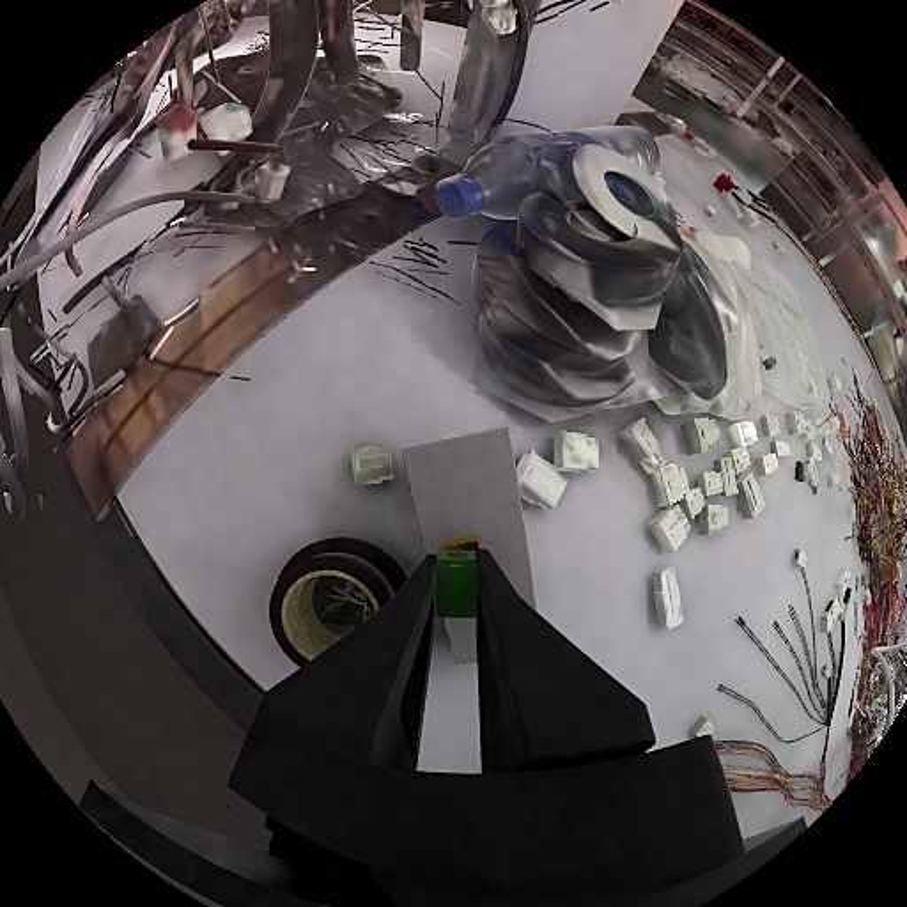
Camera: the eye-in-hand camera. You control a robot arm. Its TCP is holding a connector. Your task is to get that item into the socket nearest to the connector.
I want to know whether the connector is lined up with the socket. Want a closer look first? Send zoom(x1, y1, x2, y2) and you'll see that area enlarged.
zoom(350, 460, 530, 640)
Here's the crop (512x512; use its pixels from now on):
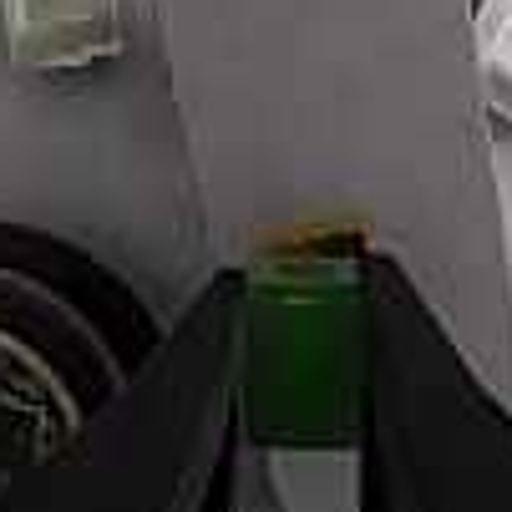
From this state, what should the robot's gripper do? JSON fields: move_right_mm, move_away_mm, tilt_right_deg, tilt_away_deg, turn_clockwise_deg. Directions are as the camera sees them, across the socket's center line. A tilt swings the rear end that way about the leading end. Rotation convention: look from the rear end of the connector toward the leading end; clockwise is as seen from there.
{"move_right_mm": 3.2, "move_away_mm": 2.6, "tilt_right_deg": 3, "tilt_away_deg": 1, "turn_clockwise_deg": -11}
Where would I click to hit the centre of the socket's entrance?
(326, 314)
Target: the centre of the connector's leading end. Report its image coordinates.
(302, 334)
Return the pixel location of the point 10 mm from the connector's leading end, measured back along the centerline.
(300, 376)
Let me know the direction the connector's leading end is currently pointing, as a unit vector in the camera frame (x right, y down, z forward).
[0.03, -0.14, 0.99]
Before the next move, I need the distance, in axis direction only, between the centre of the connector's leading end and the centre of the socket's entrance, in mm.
9.4 mm
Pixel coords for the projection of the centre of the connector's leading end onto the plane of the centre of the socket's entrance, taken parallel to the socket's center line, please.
(299, 299)
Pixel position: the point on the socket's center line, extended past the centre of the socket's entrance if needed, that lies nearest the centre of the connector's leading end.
(331, 350)
